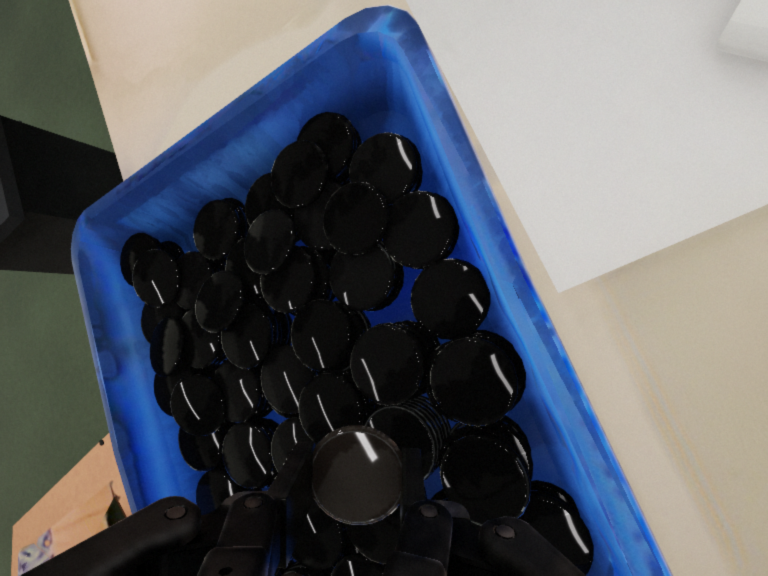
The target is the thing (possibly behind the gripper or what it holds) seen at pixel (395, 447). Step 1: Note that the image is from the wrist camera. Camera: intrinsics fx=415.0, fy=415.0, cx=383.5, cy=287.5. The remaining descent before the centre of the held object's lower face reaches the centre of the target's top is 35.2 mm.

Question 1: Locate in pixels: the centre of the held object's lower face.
(357, 472)

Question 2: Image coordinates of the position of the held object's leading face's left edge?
(308, 473)

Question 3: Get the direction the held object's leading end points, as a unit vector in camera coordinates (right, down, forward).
[0.06, -0.05, 1.00]

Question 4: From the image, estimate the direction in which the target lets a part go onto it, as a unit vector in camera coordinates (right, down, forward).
[0.42, 0.04, 0.91]

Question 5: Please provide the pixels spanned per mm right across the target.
2.1

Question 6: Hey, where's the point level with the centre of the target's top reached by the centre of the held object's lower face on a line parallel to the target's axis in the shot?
(395, 443)

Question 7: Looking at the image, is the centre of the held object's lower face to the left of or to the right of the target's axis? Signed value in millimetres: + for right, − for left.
0.0

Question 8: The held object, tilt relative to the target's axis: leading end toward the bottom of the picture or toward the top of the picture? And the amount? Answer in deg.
Up, 5°

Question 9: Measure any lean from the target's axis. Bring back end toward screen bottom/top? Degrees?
Toward screen top, 5°

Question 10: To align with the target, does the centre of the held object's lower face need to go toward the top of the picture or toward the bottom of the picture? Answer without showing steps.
Down

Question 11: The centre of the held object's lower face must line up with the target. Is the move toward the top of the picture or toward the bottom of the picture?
Down
